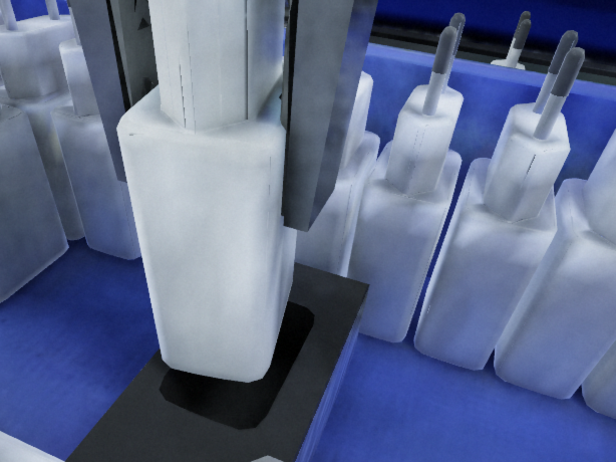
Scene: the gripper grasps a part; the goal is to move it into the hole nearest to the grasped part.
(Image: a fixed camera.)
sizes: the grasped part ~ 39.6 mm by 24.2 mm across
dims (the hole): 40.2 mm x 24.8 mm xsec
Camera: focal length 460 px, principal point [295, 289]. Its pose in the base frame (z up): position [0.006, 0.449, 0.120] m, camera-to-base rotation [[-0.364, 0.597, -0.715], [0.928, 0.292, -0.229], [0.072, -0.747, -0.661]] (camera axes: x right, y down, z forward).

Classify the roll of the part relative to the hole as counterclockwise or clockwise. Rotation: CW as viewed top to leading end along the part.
counterclockwise

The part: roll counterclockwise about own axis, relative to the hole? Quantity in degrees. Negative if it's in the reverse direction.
12

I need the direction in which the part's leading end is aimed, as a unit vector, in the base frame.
[-0.02, -0.01, -1.00]

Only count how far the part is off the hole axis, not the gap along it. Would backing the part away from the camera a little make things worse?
Yes

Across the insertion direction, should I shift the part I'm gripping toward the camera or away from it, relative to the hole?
I should shift it toward the camera.

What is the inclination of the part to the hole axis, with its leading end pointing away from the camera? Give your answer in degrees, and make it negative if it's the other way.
1

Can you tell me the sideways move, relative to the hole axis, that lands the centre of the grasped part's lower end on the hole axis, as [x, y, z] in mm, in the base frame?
[6.5, 6.0, 0.0]

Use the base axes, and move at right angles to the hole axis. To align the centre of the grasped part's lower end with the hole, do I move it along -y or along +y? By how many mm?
+y, 6 mm

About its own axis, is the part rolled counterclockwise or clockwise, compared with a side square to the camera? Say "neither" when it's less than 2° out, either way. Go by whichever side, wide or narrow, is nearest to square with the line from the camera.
clockwise

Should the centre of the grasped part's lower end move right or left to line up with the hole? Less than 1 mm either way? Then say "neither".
right

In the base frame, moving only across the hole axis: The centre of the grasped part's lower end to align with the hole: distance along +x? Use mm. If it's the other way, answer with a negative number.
7

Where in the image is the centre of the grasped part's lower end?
[233, 315]

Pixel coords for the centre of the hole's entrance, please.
[244, 348]

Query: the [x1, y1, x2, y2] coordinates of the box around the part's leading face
[155, 258, 295, 389]

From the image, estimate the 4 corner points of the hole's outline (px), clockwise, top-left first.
[235, 283], [320, 311], [255, 437], [149, 395]

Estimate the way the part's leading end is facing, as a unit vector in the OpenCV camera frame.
[-0.07, 0.73, 0.68]

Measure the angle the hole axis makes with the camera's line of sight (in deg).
41°

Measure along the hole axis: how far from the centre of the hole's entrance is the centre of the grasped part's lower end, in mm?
3 mm

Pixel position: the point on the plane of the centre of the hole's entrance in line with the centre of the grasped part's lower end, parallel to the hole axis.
[234, 323]

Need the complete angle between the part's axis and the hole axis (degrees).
1°
